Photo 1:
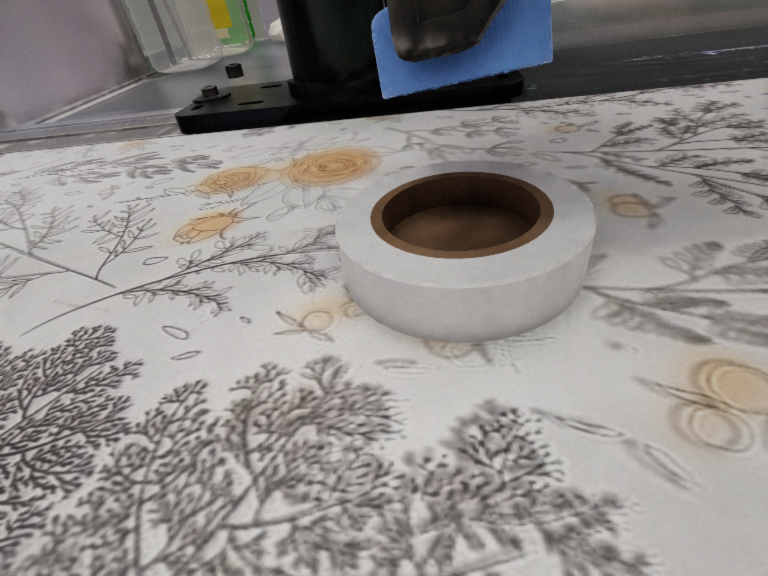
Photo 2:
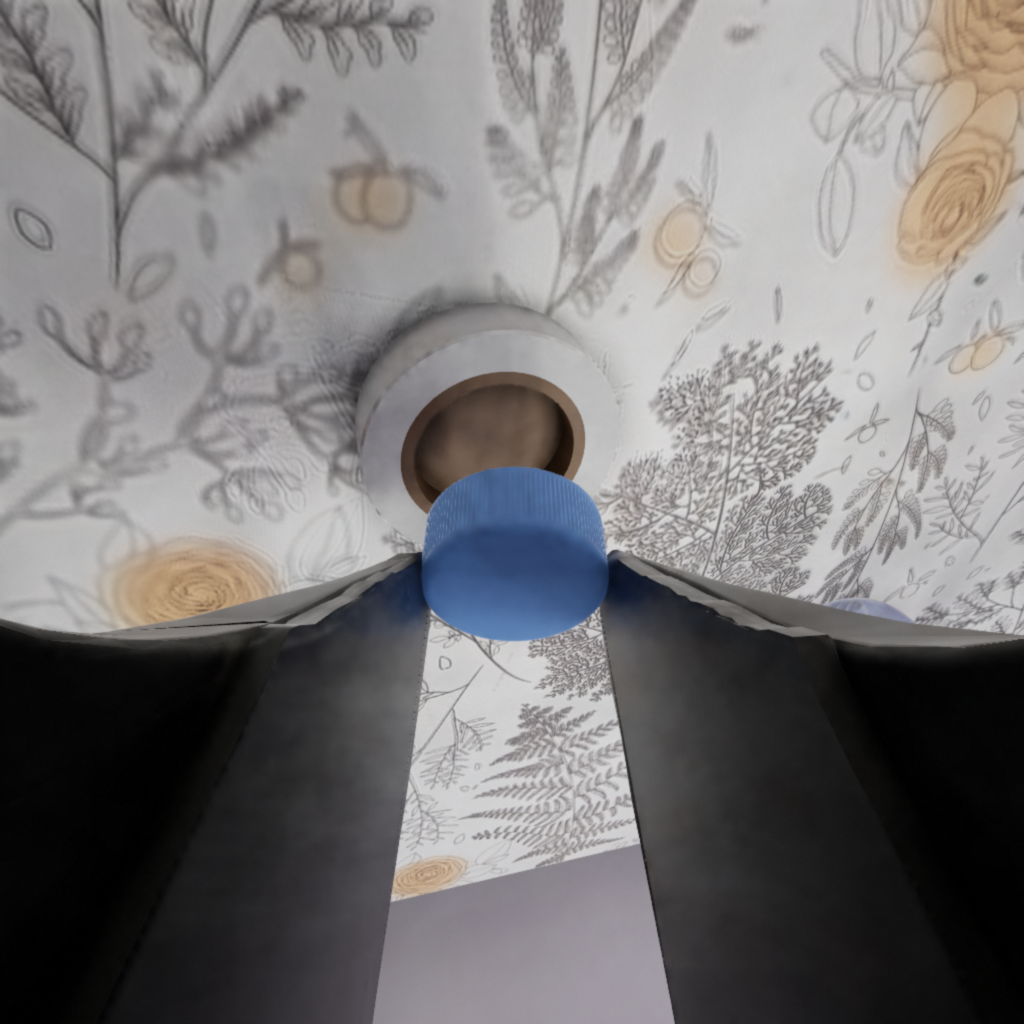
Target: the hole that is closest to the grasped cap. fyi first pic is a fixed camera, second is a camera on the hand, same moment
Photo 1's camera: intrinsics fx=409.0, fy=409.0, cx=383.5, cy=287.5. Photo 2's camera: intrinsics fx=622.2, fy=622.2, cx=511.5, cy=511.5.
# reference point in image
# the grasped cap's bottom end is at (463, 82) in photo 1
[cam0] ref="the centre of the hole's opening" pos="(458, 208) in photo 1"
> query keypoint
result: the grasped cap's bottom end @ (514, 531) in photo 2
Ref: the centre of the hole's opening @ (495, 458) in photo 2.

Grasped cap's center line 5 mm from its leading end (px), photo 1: (460, 53)
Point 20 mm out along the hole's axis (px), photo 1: (457, 118)
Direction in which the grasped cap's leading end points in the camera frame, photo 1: [0.20, 0.89, 0.40]
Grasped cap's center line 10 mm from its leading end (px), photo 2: (514, 573)
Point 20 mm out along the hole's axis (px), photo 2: (518, 515)
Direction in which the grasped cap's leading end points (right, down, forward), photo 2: [-0.01, -0.71, 0.71]
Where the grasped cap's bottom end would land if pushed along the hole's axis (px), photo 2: (484, 453)
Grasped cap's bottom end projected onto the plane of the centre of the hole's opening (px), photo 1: (463, 202)
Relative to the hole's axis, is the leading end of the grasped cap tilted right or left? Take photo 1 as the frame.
Right
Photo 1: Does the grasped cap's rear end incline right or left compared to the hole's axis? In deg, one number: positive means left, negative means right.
+7
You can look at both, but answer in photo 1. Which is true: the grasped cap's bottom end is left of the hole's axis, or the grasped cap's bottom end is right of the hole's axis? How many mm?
Right, 1.2 mm
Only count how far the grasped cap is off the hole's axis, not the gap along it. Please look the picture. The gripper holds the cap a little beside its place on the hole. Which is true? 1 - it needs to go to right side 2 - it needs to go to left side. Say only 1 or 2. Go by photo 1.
2
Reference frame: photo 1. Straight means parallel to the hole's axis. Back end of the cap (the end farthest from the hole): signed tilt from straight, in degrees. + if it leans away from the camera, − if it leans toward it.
13°
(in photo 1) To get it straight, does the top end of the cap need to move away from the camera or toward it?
Toward
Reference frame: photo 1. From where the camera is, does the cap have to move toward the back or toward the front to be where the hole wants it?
front
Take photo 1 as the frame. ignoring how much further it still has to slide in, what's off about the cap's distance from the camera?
it's too far
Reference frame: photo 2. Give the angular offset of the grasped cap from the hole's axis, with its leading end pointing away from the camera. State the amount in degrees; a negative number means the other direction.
-1
